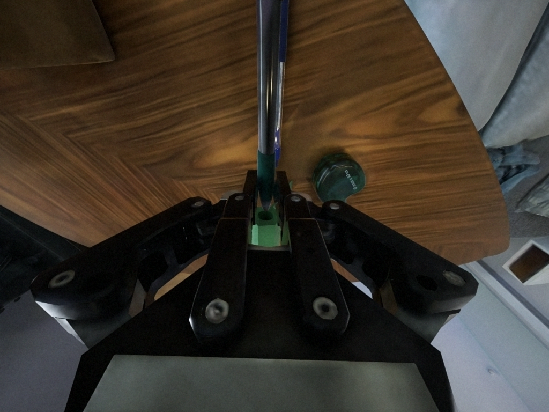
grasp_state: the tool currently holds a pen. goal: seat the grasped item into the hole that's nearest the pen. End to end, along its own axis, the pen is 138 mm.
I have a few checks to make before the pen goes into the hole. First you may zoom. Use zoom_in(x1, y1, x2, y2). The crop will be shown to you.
zoom_in(220, 140, 320, 240)
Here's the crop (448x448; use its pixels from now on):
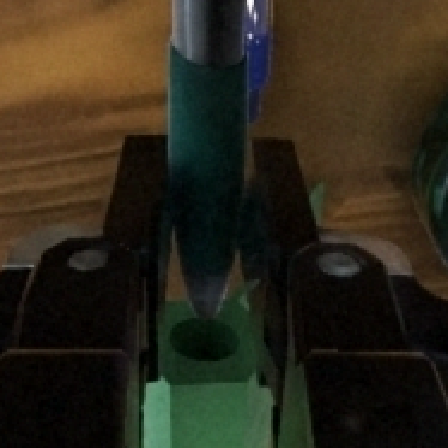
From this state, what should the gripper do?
Swing the pen's tail end 7.0° to the far side, pivoting on its leading end. Move the pen 5 mm to the far side. Then guide it straight in.
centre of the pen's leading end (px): (204, 315)
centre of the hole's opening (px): (204, 339)
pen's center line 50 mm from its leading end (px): (211, 59)
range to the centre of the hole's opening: 15.8 cm
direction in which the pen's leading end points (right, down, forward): [-0.05, 0.69, 0.72]
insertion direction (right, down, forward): [-0.03, 0.77, 0.63]
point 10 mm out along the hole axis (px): (204, 297)
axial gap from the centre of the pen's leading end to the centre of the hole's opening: 10 mm
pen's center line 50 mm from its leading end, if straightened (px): (206, 38)
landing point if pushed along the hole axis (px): (204, 356)
